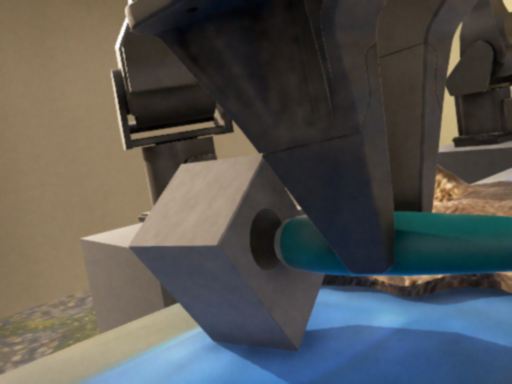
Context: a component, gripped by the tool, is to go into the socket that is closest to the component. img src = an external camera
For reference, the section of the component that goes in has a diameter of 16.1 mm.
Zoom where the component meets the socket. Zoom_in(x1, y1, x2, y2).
zoom_in(230, 104, 510, 384)
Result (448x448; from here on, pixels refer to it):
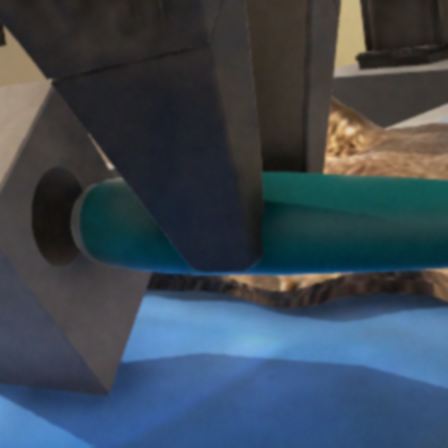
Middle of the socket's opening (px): (60, 216)
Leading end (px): (89, 222)
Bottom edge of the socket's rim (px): (61, 267)
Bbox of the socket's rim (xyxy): [31, 166, 87, 267]
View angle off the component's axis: 51 deg
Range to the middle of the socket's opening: 15.3 cm
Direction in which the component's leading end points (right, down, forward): [-0.74, 0.06, 0.67]
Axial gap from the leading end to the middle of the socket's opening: 2.9 mm
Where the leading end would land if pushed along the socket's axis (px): (75, 222)
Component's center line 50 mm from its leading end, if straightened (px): (383, 218)
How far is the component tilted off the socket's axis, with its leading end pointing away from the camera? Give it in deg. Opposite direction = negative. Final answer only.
7
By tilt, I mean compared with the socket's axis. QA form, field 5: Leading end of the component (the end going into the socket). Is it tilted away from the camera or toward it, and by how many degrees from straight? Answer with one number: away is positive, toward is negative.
7°
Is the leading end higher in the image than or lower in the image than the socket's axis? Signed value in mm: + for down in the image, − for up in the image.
1.2
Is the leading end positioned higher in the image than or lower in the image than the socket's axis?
Lower
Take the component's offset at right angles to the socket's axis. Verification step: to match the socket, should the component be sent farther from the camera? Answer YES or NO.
NO
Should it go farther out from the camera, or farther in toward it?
Farther in toward the camera, 4.9 mm.
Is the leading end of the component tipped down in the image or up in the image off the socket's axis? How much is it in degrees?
Up, 1 deg
